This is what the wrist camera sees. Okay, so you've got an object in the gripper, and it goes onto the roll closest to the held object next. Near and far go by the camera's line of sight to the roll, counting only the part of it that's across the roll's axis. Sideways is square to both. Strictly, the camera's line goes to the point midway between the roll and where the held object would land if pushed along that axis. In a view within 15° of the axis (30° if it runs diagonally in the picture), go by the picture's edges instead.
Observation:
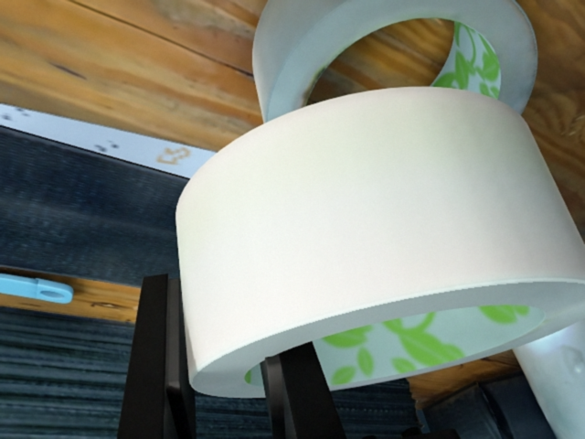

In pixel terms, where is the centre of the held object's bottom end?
(352, 205)
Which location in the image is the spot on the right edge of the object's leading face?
(531, 147)
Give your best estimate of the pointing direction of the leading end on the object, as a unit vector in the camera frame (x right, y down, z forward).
[-0.17, -0.88, 0.44]
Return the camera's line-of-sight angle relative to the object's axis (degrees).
64°
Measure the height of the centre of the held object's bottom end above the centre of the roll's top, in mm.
49 mm
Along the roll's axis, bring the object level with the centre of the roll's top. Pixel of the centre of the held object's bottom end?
(319, 109)
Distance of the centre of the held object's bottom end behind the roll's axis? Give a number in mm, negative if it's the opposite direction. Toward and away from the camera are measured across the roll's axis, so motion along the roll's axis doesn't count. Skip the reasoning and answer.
-19
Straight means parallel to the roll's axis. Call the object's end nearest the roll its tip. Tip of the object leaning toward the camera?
Yes
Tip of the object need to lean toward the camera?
No
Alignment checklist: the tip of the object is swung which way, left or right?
right
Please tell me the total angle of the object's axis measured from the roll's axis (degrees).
14°
